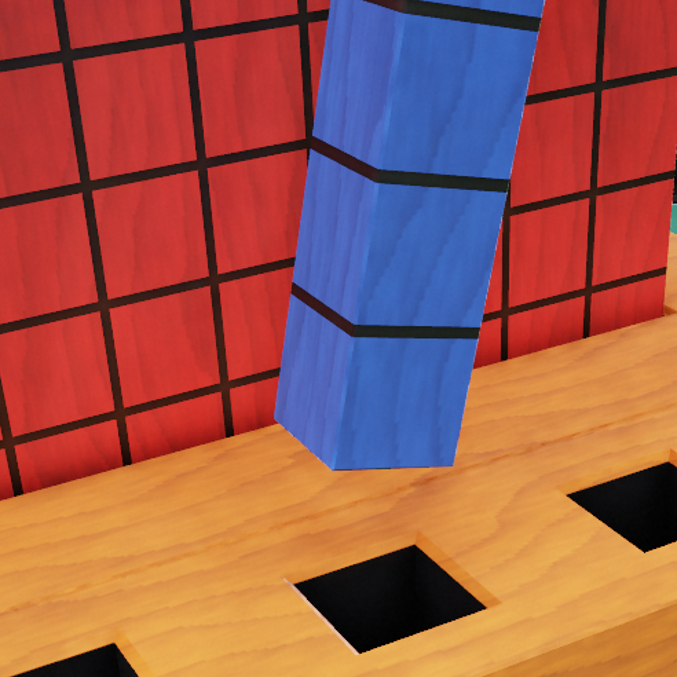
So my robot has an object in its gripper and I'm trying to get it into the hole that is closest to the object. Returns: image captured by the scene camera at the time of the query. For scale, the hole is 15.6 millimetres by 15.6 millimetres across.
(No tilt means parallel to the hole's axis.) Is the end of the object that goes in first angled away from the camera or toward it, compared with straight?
toward
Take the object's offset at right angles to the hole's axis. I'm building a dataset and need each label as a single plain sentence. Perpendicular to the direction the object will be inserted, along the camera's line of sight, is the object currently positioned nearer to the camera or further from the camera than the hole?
It is positioned further from the camera.
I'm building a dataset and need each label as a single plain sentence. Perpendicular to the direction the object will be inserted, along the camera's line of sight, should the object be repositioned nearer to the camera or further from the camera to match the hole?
It should be repositioned nearer to the camera.
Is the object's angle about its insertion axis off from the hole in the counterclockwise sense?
No.
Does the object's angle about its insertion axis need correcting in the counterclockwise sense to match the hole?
Yes.
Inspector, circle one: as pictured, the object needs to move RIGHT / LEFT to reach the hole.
Right
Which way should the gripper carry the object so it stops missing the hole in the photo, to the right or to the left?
It should carry it to the right.
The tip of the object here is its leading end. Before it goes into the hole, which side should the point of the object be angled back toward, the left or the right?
It should be angled back toward the right.
